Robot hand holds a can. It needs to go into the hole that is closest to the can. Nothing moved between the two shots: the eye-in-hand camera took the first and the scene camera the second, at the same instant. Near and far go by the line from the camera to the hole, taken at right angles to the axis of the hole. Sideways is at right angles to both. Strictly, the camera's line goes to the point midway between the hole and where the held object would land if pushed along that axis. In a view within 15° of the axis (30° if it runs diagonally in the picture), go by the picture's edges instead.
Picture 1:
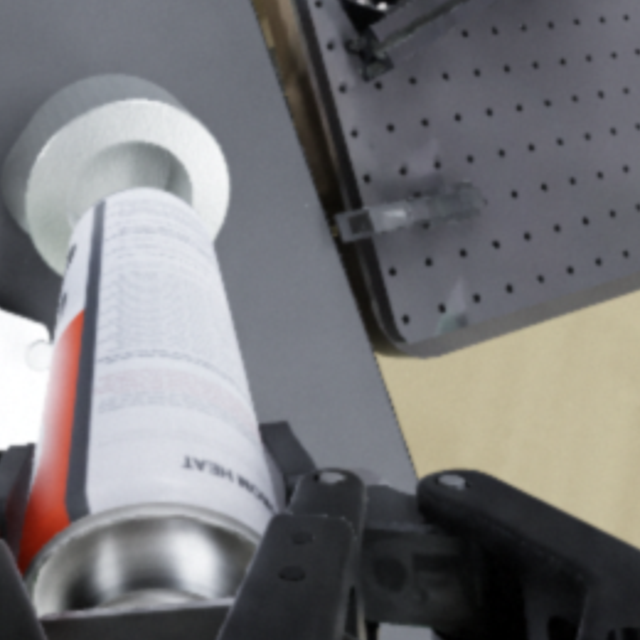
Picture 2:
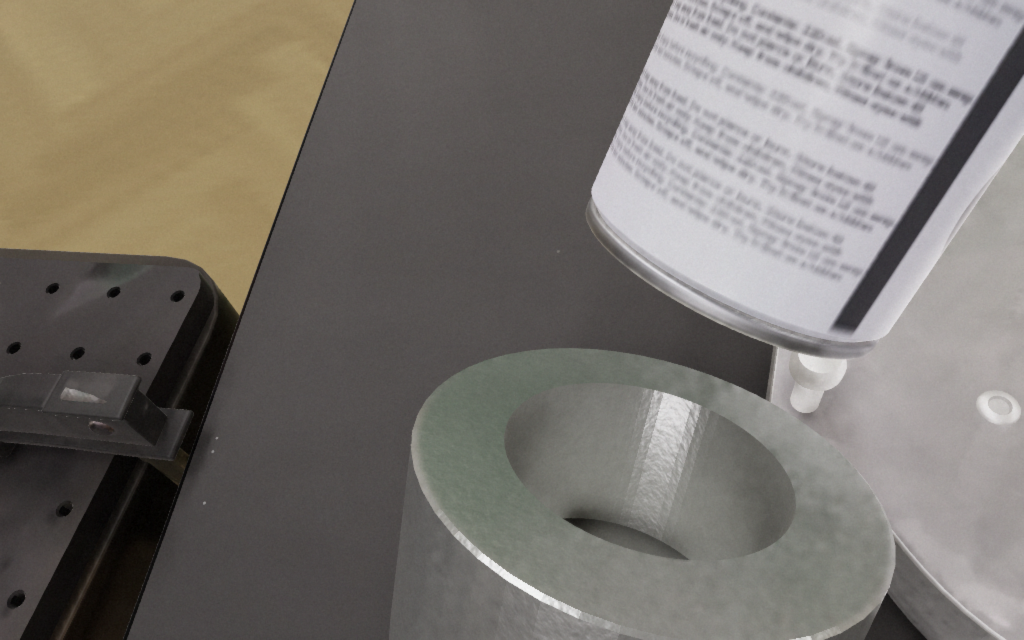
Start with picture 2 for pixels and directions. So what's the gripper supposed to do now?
Tilt the can's rear end 12° to the left, pivoting on its leading end. Shift the can 4.2 mm to the left and 3.6 mm nearer to the camera. Then guide it straight in.
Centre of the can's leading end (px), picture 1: (140, 250)
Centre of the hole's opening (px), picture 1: (131, 202)
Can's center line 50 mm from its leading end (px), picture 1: (143, 328)
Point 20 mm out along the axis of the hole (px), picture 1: (142, 222)
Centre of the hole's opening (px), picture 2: (647, 457)
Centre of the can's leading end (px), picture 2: (725, 271)
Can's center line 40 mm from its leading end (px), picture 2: (854, 36)
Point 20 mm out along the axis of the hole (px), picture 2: (673, 363)
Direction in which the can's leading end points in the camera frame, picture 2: [-0.35, 0.83, 0.43]
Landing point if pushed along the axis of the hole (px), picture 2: (672, 454)
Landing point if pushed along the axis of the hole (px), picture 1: (120, 210)

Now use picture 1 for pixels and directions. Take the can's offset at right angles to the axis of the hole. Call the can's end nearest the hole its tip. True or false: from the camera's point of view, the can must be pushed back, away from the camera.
False

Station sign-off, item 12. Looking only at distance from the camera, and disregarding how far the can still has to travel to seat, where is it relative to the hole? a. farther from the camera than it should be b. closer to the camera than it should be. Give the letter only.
a
